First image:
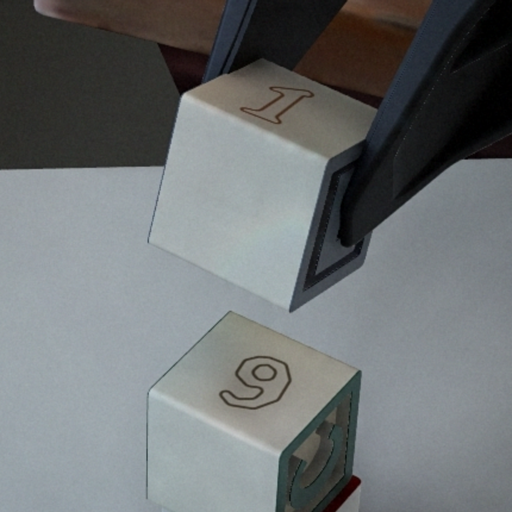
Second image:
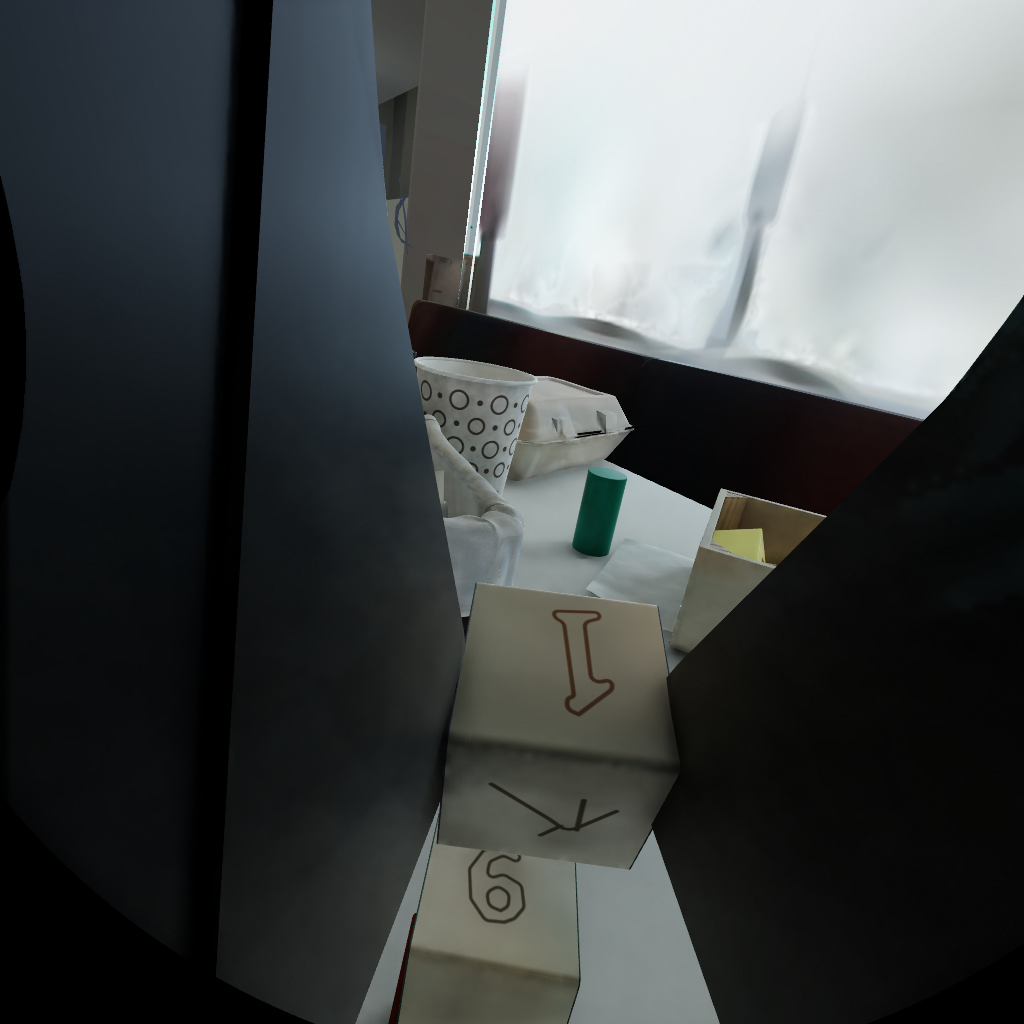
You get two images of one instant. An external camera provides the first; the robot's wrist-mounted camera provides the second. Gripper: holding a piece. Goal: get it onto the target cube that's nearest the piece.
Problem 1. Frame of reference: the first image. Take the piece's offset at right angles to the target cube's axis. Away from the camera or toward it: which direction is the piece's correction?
Toward the camera.
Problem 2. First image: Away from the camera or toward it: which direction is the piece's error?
Away from the camera.
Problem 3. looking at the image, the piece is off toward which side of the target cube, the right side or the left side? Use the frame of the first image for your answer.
the left side
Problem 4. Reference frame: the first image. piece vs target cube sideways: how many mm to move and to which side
1.3 mm, right
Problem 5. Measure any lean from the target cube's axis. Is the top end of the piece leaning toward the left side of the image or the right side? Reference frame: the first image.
Right side
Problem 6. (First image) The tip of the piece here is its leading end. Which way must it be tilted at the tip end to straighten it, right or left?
right
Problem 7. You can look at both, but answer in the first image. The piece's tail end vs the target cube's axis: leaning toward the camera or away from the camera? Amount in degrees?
away, 13.0°
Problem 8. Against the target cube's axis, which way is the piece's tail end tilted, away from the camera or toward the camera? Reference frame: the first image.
away
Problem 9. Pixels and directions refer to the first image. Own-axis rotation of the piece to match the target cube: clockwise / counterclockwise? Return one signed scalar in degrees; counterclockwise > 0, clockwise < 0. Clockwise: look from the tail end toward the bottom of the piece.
-1.3
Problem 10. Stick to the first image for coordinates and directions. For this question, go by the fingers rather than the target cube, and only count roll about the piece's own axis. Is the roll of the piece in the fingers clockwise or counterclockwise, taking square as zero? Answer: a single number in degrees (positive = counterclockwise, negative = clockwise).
1.7
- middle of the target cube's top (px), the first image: (255, 379)
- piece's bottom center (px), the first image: (256, 255)
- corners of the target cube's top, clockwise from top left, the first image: (145, 390), (231, 307), (363, 368), (281, 455)
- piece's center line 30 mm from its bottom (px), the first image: (296, 110)
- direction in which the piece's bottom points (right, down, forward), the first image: [-0.21, 0.85, 0.48]
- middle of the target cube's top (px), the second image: (501, 886)
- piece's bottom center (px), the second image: (536, 770)
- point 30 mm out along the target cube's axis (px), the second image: (528, 767)
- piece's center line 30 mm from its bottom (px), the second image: (560, 661)
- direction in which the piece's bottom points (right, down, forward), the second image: [-0.09, 0.80, 0.60]
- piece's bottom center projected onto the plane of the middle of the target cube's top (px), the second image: (509, 888)
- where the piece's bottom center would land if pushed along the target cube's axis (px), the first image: (249, 375)
